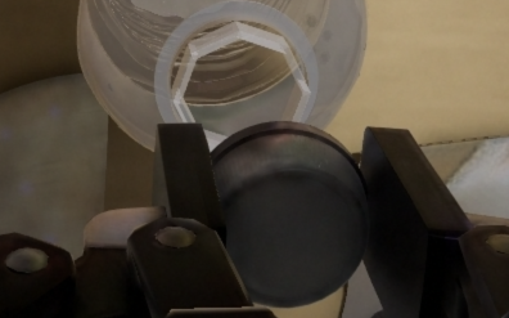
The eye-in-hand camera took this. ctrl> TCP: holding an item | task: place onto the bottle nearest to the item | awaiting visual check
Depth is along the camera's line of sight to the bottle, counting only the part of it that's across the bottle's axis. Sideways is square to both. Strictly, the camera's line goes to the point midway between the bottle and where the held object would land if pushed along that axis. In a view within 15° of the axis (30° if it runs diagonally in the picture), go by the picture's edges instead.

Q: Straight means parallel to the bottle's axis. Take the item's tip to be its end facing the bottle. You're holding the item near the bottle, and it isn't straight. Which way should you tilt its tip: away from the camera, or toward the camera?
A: away
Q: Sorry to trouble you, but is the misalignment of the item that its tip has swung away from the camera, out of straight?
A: No
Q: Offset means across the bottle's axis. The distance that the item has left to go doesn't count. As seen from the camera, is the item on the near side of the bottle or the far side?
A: far
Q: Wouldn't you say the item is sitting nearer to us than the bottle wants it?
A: No
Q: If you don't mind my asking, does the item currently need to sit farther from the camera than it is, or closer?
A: closer
